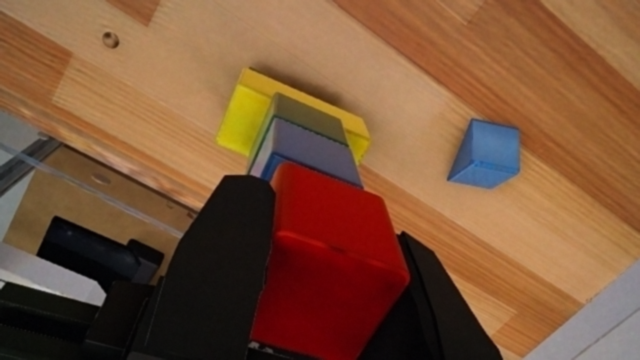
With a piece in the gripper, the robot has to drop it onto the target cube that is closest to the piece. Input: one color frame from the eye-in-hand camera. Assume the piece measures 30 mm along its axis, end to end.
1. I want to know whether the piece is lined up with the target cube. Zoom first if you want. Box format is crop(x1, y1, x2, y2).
crop(180, 40, 480, 340)
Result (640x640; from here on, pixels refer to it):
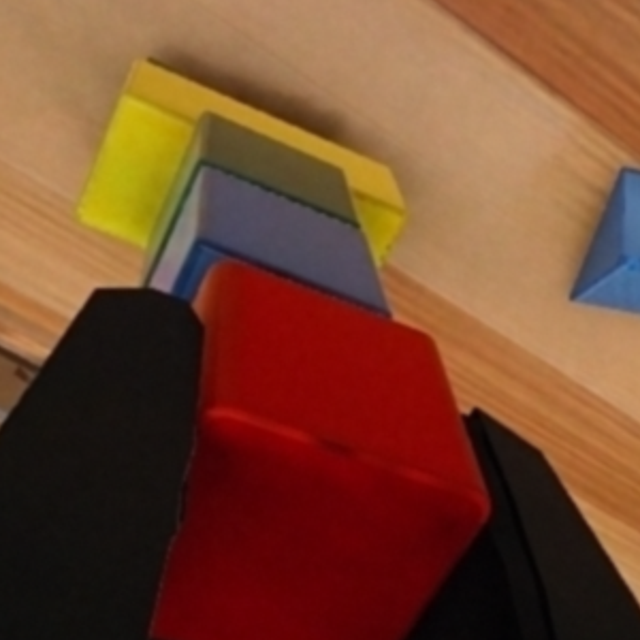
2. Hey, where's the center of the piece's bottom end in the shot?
(283, 391)
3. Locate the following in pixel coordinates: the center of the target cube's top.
(254, 365)
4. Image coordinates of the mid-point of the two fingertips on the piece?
(287, 434)
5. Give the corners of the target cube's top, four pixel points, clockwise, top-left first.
(194, 236), (398, 317), (306, 478), (115, 413)
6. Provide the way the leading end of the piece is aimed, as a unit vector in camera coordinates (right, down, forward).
[-0.05, -0.47, 0.88]
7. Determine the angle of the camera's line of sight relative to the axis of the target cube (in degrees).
30.8
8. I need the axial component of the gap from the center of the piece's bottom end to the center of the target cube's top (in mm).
12.7
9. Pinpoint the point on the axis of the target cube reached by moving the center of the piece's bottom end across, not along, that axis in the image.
(256, 418)
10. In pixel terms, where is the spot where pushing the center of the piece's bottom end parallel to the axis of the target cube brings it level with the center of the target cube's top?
(279, 340)
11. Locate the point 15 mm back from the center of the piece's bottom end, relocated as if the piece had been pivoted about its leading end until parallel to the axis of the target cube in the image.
(289, 465)
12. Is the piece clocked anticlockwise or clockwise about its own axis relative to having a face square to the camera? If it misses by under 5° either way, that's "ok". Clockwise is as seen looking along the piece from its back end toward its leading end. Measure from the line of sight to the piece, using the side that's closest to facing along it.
clockwise
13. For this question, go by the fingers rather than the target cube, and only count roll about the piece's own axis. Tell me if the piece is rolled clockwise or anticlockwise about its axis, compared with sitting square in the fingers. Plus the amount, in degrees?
0.5° anticlockwise
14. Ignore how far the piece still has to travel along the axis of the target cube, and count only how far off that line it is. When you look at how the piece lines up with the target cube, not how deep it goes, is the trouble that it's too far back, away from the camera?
No
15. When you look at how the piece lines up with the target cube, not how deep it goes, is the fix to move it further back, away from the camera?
Yes
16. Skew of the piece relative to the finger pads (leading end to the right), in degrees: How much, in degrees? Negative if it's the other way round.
0.4
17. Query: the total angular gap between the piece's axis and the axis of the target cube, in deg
1.2
